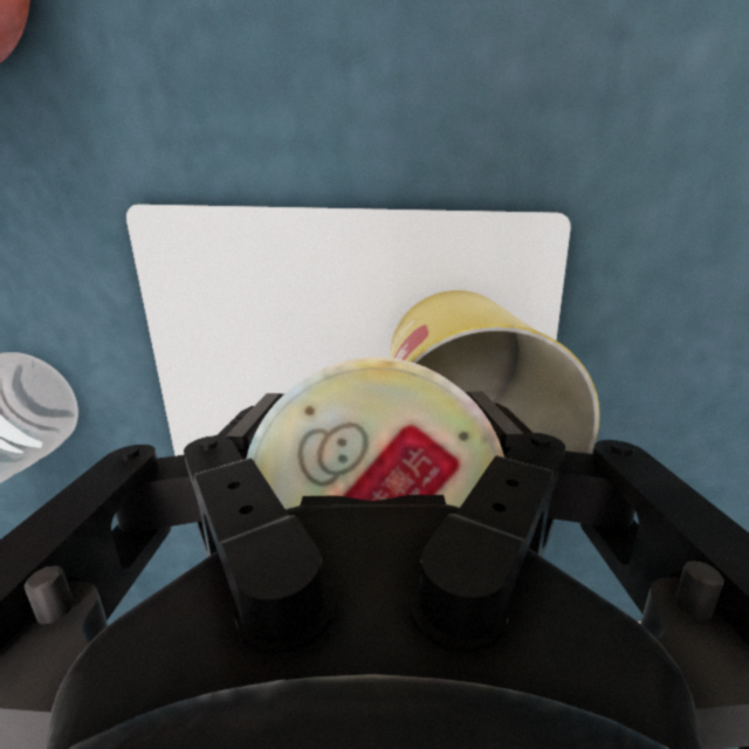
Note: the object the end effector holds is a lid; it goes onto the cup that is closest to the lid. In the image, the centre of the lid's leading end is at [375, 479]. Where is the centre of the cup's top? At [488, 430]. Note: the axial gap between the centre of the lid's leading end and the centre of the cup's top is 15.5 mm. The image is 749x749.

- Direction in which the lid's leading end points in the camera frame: [-0.01, -0.13, 0.99]
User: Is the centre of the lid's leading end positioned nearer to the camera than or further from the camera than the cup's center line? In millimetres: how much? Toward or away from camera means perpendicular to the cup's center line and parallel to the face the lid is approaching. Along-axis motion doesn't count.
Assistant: Further, 2.0 mm
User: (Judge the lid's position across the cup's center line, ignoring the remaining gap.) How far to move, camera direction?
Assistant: 2.0 mm toward the camera.
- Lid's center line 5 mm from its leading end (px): [375, 486]
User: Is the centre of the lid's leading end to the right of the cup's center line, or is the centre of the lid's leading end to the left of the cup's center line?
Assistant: Left
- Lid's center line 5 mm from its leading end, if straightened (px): [374, 489]
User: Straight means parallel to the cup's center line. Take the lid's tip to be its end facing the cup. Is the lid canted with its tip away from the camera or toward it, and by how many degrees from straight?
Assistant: Tip away from the camera, 11°
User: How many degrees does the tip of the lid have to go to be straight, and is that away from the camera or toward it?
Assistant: 11°, toward the camera
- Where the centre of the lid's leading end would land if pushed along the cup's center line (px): [377, 451]
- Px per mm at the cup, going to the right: 3.3
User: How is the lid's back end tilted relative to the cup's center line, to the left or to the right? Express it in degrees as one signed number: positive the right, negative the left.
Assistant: +6
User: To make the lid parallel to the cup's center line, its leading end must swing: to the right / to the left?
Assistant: Right
